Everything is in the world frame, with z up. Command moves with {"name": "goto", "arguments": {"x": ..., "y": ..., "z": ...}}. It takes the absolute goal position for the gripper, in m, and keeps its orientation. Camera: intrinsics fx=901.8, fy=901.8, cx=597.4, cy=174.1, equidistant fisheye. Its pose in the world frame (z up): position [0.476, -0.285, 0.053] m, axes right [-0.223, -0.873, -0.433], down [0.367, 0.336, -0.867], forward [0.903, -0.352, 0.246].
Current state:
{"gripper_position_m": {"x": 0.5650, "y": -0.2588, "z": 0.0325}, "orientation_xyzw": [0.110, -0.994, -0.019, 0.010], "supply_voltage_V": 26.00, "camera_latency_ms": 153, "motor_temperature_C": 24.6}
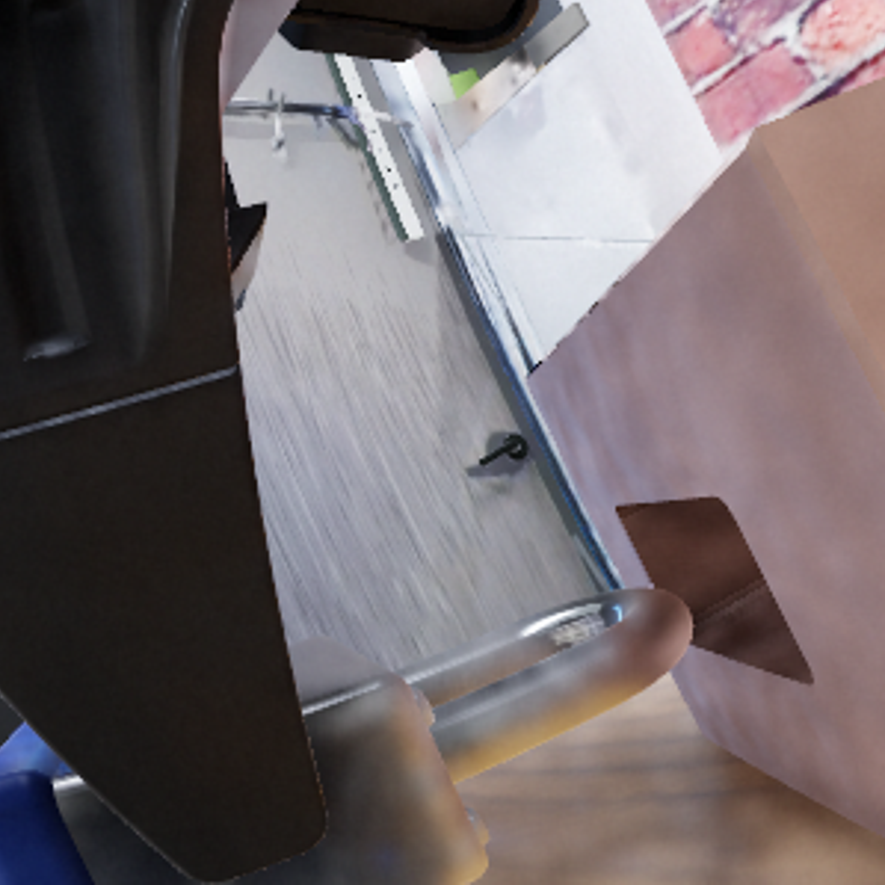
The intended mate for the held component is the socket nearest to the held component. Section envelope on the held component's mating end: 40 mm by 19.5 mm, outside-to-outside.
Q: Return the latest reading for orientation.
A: [0.110, -0.994, -0.019, 0.010]
